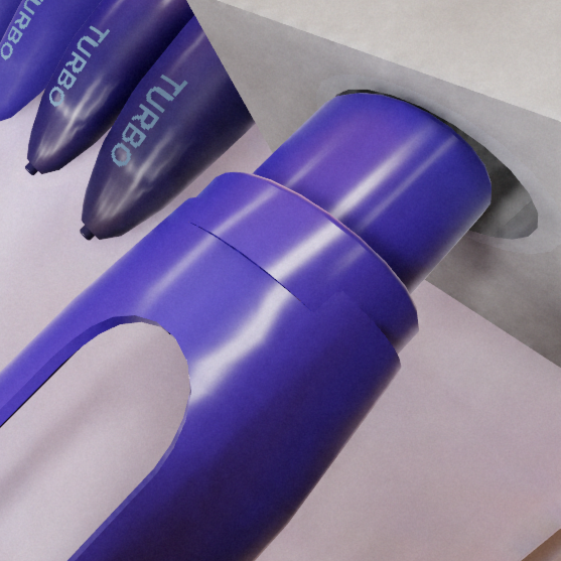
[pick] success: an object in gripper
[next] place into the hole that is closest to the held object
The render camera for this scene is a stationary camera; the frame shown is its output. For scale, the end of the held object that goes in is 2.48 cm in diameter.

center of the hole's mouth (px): (421, 164)
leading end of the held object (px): (400, 152)
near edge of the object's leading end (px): (437, 113)
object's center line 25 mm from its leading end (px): (280, 281)
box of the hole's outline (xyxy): [331, 89, 538, 239]
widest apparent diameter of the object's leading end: 195 px
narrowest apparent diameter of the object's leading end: 92 px
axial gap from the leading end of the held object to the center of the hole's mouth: 2 mm
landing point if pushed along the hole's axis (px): (412, 141)

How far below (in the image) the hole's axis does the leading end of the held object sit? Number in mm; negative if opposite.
-3

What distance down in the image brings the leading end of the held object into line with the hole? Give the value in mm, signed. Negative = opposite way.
3

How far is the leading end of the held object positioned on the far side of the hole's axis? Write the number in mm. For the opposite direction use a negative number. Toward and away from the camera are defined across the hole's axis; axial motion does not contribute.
-5

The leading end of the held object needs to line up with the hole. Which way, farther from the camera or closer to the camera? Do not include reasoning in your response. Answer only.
farther

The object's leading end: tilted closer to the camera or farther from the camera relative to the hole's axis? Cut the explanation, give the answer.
farther

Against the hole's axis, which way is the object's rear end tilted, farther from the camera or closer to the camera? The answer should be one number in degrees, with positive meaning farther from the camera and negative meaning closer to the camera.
-8
